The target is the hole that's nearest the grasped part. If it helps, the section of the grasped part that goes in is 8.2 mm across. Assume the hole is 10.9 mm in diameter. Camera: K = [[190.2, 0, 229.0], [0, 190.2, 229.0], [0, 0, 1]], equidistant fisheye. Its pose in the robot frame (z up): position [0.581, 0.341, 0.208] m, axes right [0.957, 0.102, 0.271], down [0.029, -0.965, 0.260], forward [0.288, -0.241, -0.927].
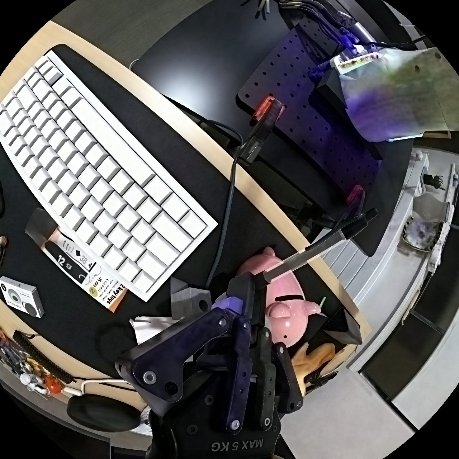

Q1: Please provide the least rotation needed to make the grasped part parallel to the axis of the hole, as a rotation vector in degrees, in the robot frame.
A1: [3, 0, -4]
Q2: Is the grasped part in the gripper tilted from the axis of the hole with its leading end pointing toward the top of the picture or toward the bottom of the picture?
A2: Down
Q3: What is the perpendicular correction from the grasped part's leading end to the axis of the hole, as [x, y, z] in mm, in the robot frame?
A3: [-1.9, 0.7, 1.2]
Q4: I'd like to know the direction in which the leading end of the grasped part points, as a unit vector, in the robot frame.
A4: [-0.53, -0.69, -0.49]
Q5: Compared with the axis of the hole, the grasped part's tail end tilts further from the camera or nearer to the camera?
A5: Nearer
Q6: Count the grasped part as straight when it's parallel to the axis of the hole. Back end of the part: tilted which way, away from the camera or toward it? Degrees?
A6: Toward the camera, 1.6°
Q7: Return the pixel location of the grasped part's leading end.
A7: (216, 301)
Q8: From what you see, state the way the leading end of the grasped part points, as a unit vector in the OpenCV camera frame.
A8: [-0.71, 0.53, 0.47]
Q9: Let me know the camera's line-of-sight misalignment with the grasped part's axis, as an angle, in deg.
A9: 47.6 deg
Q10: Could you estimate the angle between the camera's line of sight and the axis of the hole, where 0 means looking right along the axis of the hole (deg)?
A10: 45.0 deg
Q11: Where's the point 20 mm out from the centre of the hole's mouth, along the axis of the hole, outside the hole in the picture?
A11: (219, 300)
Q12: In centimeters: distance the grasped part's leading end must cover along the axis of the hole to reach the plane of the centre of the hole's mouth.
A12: 1.46 cm
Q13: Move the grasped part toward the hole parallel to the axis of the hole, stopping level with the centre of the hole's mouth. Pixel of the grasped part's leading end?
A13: (205, 305)
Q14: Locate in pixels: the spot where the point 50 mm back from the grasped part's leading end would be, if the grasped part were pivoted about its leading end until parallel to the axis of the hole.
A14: (265, 284)
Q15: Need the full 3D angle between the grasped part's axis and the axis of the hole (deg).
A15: 5.2 deg
